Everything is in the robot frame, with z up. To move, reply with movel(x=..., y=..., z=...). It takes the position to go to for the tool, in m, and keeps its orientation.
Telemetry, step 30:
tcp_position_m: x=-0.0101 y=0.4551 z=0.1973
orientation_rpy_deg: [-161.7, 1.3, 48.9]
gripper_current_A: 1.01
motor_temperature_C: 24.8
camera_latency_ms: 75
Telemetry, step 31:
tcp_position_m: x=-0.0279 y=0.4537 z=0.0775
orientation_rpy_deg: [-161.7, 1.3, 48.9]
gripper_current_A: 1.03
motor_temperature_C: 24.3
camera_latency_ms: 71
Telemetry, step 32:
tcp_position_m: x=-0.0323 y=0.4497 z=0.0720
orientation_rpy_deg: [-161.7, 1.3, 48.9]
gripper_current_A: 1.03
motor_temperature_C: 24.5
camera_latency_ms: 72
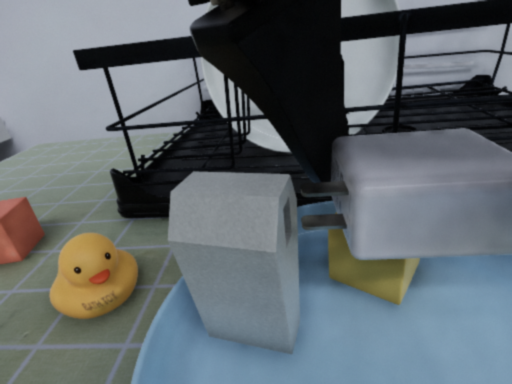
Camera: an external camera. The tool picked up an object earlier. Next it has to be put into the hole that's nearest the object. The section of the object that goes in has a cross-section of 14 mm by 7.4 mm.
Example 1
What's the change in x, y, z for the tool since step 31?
x=-0.0044 y=-0.0040 z=-0.0055
